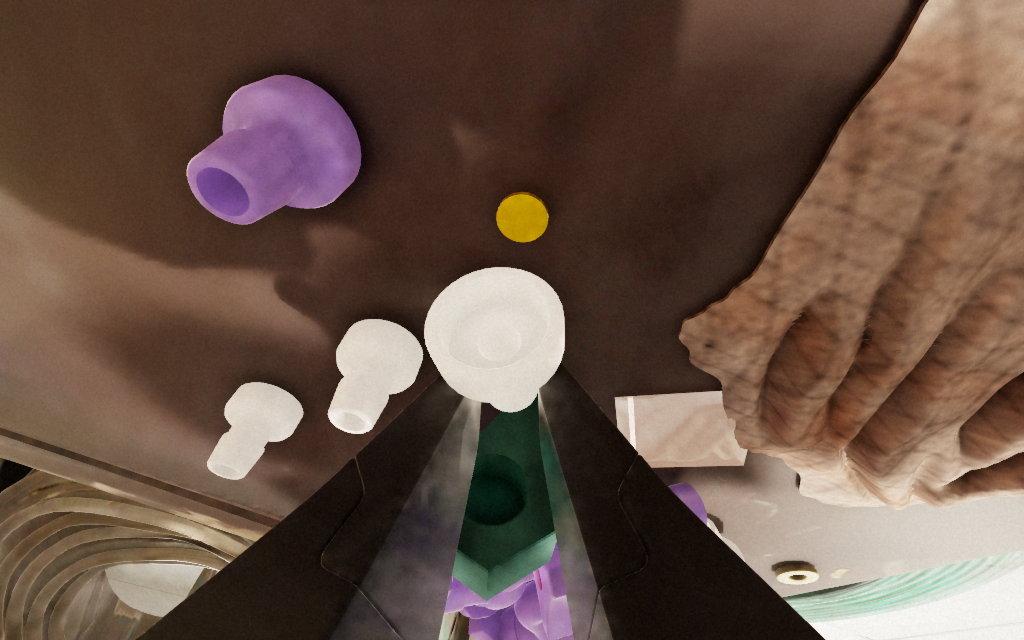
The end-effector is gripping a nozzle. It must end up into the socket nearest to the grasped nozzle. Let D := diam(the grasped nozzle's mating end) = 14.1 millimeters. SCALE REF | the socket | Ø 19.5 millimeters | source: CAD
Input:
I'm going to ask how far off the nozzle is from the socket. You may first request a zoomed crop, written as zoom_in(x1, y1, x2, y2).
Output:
zoom_in(230, 230, 640, 640)
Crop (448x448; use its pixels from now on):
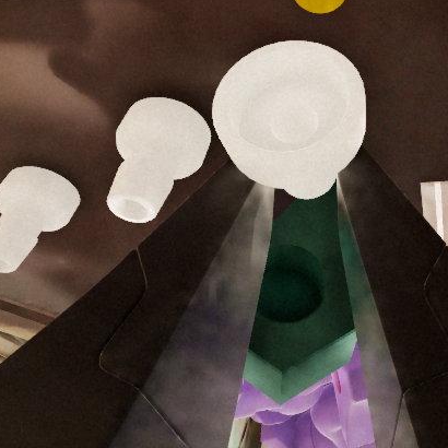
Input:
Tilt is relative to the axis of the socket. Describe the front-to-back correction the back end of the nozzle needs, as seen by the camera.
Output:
Leaning away from the camera
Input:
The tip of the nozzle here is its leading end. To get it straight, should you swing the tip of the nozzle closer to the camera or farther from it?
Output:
closer
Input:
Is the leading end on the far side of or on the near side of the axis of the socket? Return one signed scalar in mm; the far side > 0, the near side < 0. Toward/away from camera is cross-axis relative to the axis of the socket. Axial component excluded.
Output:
+8
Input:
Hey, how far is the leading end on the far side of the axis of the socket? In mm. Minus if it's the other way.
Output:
+8
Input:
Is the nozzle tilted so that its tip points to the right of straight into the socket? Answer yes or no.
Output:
yes
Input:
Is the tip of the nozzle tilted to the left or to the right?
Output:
The tip is tilted to the right.
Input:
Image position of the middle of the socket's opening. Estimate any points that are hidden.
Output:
[286, 281]
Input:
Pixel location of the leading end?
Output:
[308, 172]
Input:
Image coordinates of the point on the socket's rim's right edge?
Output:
[326, 283]
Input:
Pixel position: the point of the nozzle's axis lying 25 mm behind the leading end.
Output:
[290, 107]
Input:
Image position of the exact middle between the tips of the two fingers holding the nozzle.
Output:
[310, 147]
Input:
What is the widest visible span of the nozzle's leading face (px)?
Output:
59 px
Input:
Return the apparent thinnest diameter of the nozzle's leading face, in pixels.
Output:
53 px
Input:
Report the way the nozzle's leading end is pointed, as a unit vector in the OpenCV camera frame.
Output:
[0.12, 0.57, 0.81]
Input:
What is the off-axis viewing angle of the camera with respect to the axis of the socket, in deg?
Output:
27°
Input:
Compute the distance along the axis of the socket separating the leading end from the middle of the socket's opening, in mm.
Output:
31 mm
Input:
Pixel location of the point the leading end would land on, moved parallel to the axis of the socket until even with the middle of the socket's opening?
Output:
[301, 251]
